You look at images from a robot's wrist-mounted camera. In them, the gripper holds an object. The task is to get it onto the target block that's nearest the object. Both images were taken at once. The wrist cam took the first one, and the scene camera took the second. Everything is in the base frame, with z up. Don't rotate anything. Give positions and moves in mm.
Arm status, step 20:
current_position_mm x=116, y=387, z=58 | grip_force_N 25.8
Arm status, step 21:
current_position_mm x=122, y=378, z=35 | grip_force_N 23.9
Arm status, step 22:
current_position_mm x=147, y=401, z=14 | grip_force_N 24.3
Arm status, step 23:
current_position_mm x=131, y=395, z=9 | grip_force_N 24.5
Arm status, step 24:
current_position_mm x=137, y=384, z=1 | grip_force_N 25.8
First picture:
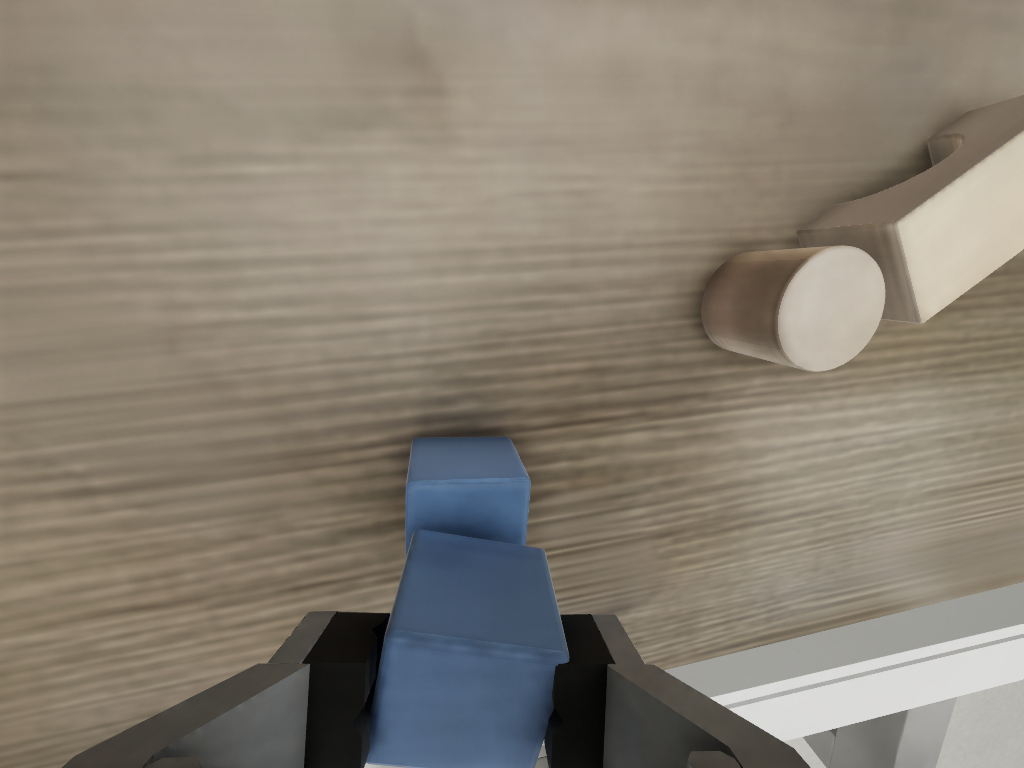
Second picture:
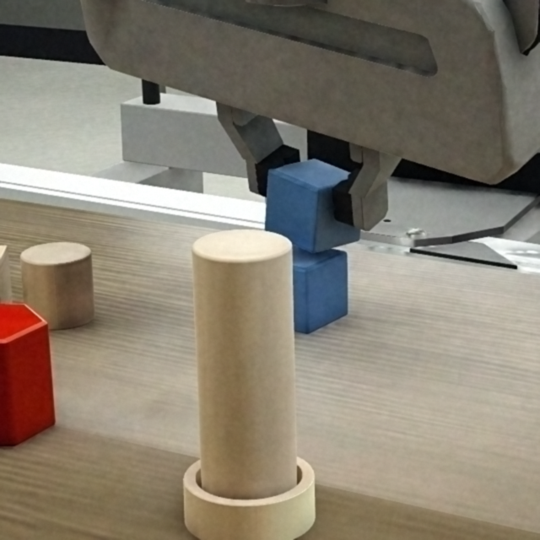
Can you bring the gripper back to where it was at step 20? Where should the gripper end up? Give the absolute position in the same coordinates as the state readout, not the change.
x=116, y=387, z=58

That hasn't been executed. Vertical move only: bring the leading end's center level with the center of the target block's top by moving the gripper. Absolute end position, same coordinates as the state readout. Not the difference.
x=137, y=384, z=-4

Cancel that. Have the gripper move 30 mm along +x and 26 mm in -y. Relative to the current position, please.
x=30, y=-26, z=0

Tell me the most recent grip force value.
25.8 N
